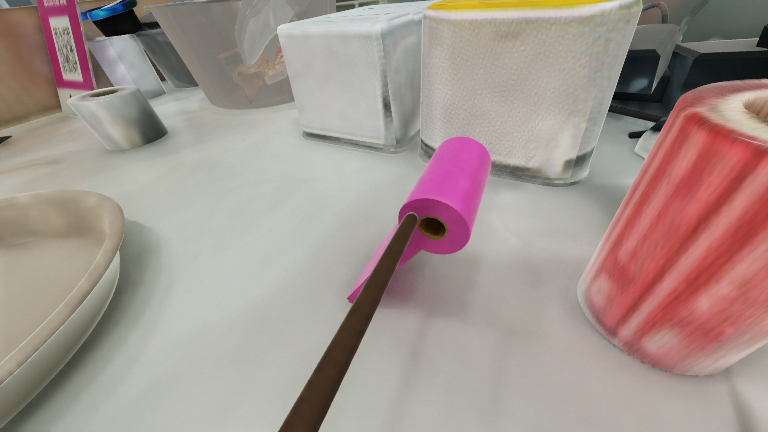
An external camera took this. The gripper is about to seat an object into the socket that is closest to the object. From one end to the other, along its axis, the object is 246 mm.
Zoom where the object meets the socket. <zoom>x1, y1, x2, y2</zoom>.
<zoom>330, 120, 500, 290</zoom>
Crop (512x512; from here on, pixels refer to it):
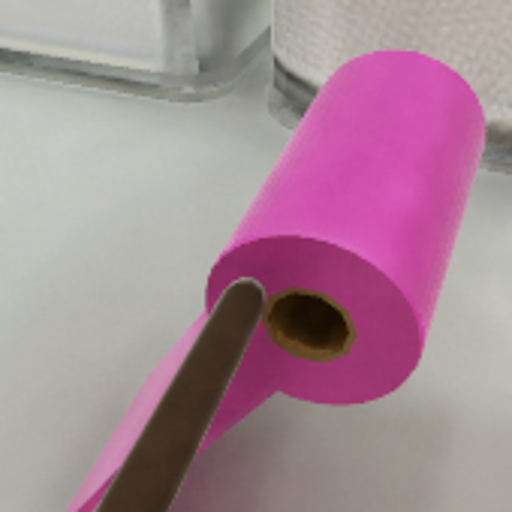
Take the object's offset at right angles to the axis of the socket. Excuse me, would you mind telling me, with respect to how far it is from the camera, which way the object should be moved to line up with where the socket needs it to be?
Farther from the camera
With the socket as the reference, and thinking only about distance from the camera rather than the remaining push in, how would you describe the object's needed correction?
Further from the camera
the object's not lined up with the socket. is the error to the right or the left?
to the left
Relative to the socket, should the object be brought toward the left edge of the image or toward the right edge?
It should be brought toward the right edge.
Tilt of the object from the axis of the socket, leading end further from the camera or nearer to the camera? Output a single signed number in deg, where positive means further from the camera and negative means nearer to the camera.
1
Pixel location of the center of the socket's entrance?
(307, 326)
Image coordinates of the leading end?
(249, 290)
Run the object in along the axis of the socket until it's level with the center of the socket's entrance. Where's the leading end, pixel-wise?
(258, 274)
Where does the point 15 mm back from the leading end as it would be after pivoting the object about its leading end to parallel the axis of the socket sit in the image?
(186, 406)
